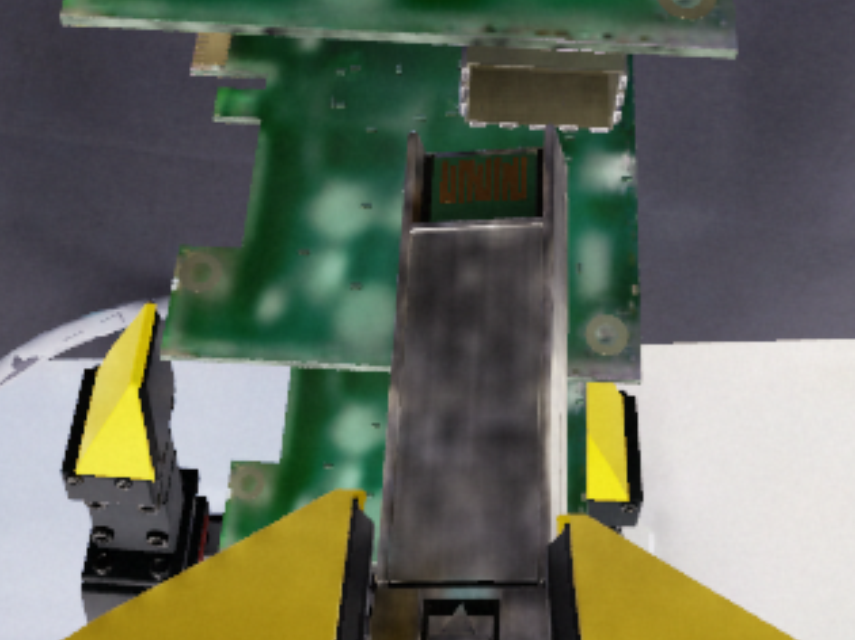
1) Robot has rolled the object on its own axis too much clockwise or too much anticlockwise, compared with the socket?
anticlockwise
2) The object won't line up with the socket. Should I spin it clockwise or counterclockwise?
Spin it 12° clockwise.
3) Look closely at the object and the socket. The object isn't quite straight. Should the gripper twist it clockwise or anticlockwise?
clockwise
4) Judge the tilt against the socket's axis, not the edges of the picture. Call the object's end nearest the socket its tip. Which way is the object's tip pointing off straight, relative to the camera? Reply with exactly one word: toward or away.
toward
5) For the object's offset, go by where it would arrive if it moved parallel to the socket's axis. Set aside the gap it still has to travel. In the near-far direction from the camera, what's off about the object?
It's too near the camera.
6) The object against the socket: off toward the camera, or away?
toward the camera
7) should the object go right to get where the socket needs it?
yes
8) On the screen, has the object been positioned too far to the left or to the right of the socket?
It has been positioned too far to the left.
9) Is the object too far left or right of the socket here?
left
